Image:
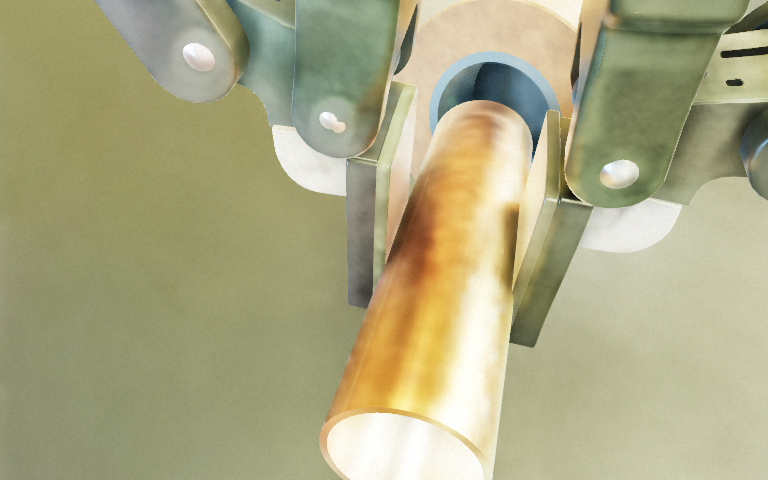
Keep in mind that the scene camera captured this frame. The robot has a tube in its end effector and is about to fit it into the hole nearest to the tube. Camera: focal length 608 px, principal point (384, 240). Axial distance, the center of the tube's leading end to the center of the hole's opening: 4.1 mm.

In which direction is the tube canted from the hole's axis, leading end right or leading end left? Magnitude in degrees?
left, 16 deg

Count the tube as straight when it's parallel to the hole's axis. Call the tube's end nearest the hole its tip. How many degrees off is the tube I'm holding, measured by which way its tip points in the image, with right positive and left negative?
-16°

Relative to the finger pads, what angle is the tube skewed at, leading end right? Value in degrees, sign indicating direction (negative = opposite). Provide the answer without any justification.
+1

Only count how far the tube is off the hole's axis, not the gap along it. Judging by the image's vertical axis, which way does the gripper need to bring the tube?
Up

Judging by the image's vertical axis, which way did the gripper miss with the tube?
Down

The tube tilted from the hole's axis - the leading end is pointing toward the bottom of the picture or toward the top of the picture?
up

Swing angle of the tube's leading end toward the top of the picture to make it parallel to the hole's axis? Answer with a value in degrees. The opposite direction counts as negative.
-9
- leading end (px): (481, 145)
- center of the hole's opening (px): (491, 123)
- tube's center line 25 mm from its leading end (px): (466, 207)
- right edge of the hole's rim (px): (551, 134)
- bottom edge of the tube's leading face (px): (478, 187)
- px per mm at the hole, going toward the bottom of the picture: 4.1
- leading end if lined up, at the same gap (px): (485, 128)
